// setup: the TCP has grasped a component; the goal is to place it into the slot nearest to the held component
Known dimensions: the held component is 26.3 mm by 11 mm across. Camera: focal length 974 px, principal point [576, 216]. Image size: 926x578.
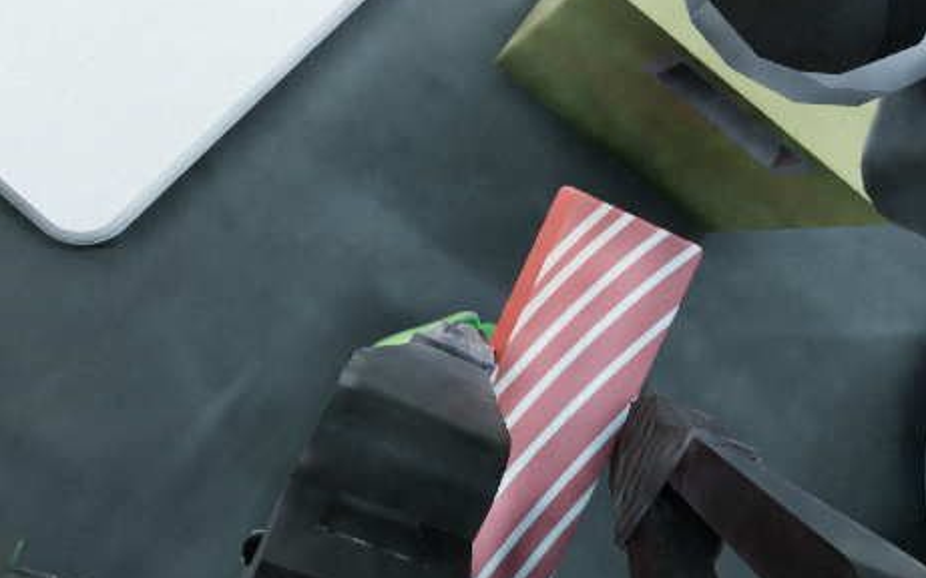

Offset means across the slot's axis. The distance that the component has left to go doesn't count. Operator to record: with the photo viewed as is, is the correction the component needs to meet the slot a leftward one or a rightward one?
Rightward
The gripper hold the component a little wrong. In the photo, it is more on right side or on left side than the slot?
Left side
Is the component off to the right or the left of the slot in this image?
The left
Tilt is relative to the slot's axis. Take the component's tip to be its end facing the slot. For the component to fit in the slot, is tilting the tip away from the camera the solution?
Yes
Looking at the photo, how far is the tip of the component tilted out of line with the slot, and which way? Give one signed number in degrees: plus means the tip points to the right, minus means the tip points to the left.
-9°
